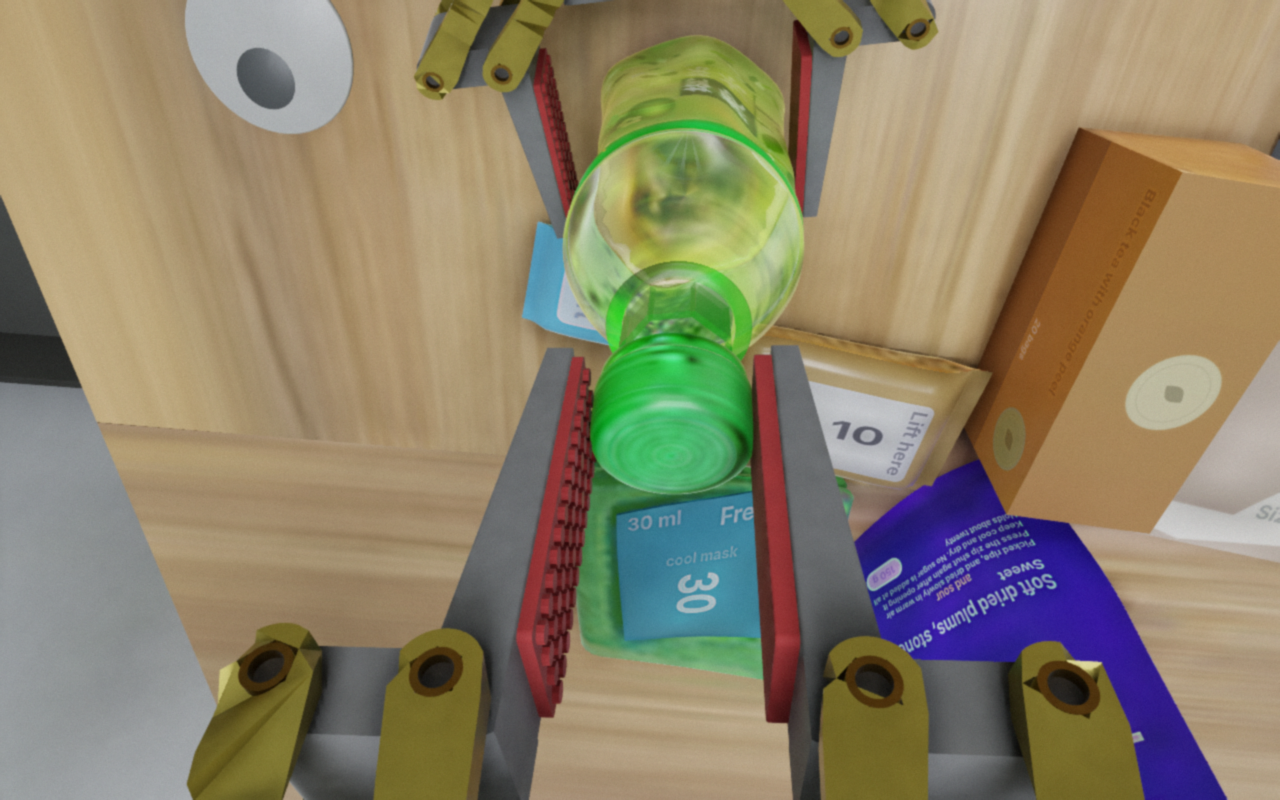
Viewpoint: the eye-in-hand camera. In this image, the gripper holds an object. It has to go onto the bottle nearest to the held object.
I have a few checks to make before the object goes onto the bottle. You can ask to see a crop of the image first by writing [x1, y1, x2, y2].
[570, 220, 860, 510]
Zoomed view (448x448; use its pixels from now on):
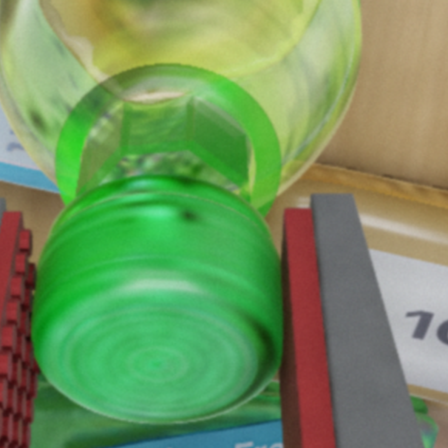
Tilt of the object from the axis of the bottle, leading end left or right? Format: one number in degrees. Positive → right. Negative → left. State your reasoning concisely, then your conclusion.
Leading end at [160, 251]
10 mm back along its center line: [158, 315]
If it were straight, that would be at [157, 297]
The difference has a component of 1.8 px right
At about 8.5 px/mm, that's 1.8 / 8.5 = 0.2 mm
Its tail end leans asin(0.2 / 10) = 1° that way, so its leading end points left
=> -1
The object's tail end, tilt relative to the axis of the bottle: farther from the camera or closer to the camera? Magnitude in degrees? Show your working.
If it were straight, the object would be seen about 32° from end-on
It's seen about 49° from end-on
Its tail end leans 49 - 32 = 17° farther from the camera, so its leading end points closer to the camera
=> Farther, 17°
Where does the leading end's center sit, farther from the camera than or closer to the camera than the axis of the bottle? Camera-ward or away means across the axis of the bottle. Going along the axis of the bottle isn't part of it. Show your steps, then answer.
Leading end at [160, 251], bottle at [164, 219]
Gap along the axis ≈ 11.4 mm
Pushed straight on, it lands at [162, 205]
Its miss has a component of 14.5 px closer to the camera
Scale that way ≈ 6.53 px/mm
Offset = 14.5 / 6.53 = 2.2 mm
=> Closer
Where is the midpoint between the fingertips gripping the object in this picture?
[158, 288]
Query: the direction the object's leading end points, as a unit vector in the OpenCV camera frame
[0.05, -0.77, 0.63]
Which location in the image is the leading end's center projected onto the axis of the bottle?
[162, 266]
